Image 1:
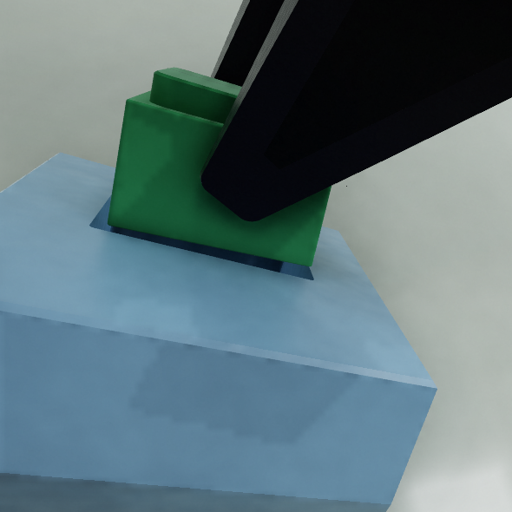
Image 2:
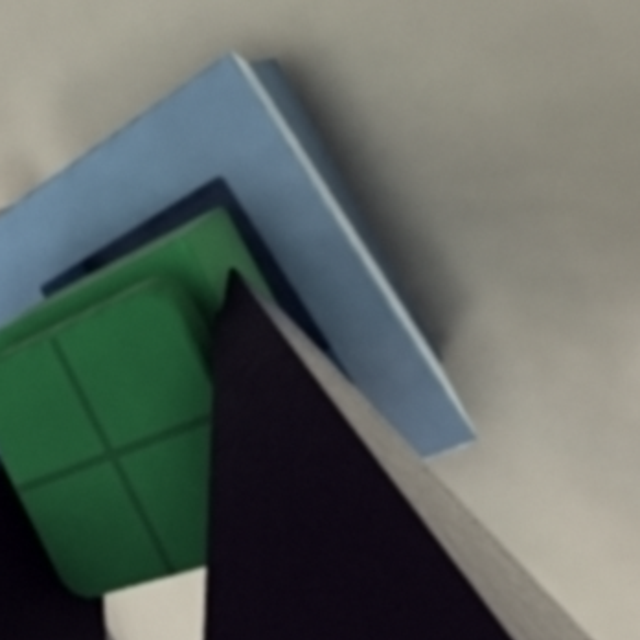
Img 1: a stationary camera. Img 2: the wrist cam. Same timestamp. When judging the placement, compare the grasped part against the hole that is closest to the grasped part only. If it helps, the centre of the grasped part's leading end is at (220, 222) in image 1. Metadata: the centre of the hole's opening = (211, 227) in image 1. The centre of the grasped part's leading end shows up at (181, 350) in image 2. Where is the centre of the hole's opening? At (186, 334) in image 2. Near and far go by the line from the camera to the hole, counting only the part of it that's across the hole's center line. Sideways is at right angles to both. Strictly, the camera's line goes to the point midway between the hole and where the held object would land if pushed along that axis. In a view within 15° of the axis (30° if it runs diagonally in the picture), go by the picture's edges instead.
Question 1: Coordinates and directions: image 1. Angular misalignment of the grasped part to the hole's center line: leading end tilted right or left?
right
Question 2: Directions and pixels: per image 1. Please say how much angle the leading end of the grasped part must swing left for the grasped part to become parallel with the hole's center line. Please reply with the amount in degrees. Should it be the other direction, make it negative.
3
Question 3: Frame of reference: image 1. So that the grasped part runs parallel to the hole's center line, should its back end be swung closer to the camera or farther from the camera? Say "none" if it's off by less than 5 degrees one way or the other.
none
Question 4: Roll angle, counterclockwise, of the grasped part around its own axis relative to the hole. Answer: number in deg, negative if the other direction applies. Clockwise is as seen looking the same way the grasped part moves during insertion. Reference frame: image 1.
-3
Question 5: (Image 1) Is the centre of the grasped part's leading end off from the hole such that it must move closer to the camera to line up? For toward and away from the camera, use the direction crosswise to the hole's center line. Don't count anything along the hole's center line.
no
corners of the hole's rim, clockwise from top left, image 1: (121, 180), (293, 227), (314, 281), (88, 226)
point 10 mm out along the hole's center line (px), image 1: (225, 176)
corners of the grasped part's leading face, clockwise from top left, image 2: (49, 295), (222, 204), (336, 413), (144, 480)
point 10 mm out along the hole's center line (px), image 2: (167, 369)
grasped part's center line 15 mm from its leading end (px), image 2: (144, 406)
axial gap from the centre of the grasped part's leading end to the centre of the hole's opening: 2 mm
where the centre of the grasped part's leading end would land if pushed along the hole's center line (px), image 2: (183, 345)
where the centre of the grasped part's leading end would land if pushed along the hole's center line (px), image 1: (218, 230)
